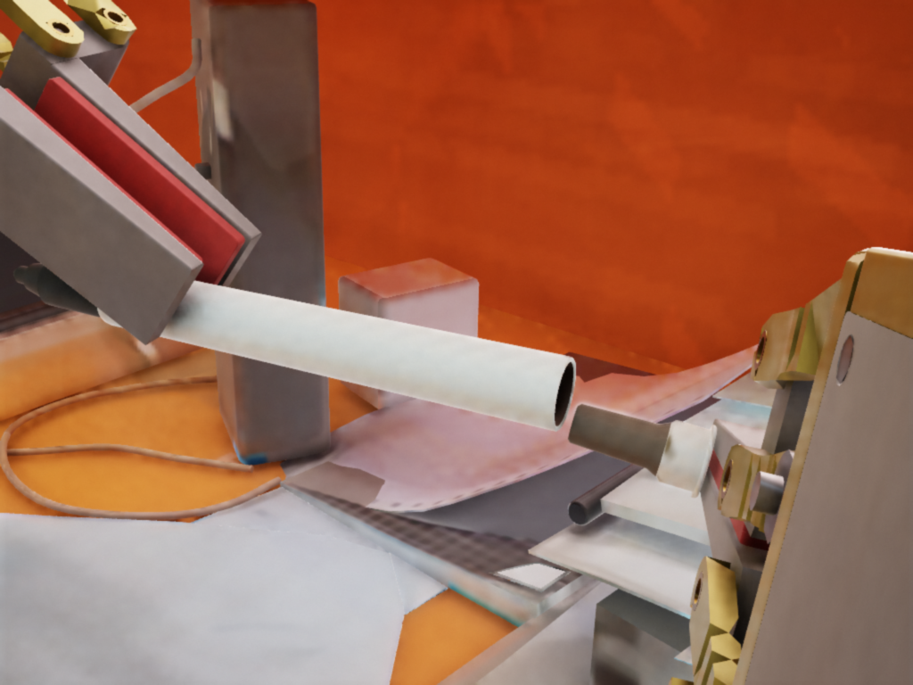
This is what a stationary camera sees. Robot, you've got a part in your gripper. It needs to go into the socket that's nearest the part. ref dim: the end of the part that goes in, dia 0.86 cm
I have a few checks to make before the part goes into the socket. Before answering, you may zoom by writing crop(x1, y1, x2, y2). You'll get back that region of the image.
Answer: crop(530, 310, 750, 530)
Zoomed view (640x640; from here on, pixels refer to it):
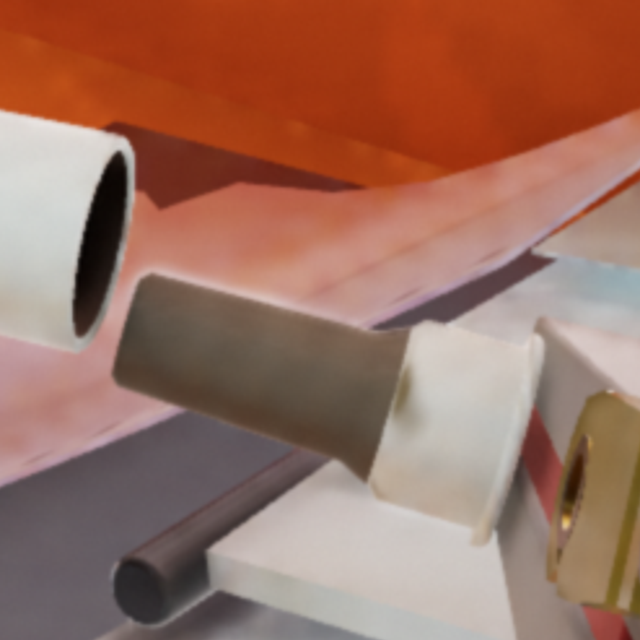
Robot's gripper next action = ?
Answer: Swing the part's back end 4.3 degrees up in the image and 9.4 degrees closer to the camera, pivoting on its leading end. Move the part 5 mm up in the image and 7 mm closer to the camera. Then slide it straight in.
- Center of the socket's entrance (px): (102, 245)
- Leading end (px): (126, 327)
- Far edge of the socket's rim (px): (122, 250)
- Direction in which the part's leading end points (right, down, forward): [-0.95, -0.28, 0.17]
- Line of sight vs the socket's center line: 77.0 degrees
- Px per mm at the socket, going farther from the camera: 3.3
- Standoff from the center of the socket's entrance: 1 mm
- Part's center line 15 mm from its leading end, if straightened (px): (337, 373)
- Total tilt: 10.3 degrees
